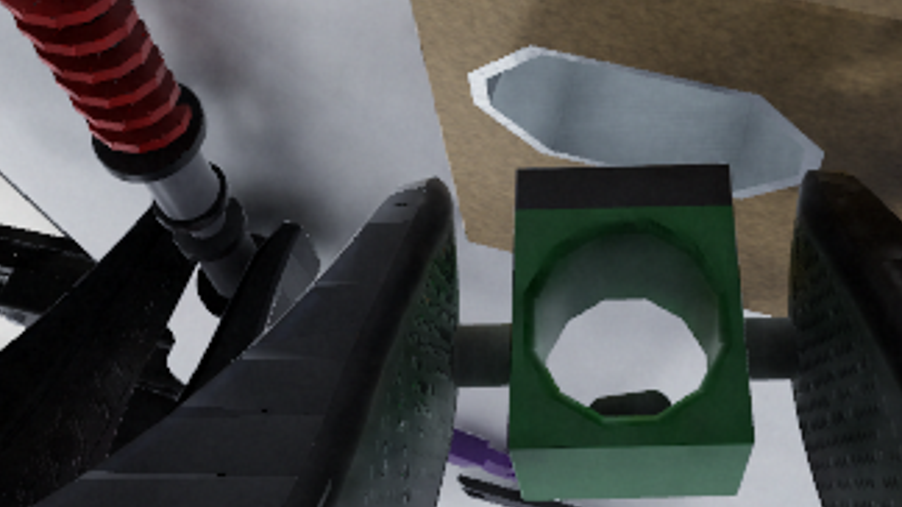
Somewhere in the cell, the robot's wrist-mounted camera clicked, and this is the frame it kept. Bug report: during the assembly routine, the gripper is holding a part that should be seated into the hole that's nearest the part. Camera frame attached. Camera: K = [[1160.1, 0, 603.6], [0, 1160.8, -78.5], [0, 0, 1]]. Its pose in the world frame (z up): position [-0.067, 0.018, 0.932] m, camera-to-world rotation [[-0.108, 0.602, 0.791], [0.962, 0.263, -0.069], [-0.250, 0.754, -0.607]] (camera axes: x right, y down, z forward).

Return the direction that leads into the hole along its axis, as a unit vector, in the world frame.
[0.00, 0.00, -1.00]
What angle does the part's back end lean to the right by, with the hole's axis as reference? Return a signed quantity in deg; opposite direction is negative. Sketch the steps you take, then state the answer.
Leading end at [622, 204]
20 mm back along its center line: [628, 394]
If it were straight, that would be at [574, 386]
The difference has a component of 54.2 px to the right
At about 10.15 px/mm, that's 54.2 / 10.15 = 5.3 mm
Its back end leans asin(5.3 / 20) = 15° that way, so its leading end points to the left
=> +15
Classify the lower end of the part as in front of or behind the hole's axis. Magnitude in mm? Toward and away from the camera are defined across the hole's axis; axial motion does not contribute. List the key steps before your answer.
Leading end at [622, 204], hole at [641, 126]
Gap along the axis ≈ 10.0 mm
Pushed straight in, it lands at [643, 125]
Its miss has a component of 1.4 px toward the viewer
Scale that way ≈ 4.19 px/mm
Offset = 1.4 / 4.19 = 0.3 mm
=> 0.3 mm in front
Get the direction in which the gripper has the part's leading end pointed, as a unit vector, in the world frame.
[0.02, -0.27, -0.96]
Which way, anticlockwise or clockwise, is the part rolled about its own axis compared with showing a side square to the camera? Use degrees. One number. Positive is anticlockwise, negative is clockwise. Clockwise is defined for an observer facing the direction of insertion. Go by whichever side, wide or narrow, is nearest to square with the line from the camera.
-1
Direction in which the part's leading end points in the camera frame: [-0.02, -0.78, 0.62]
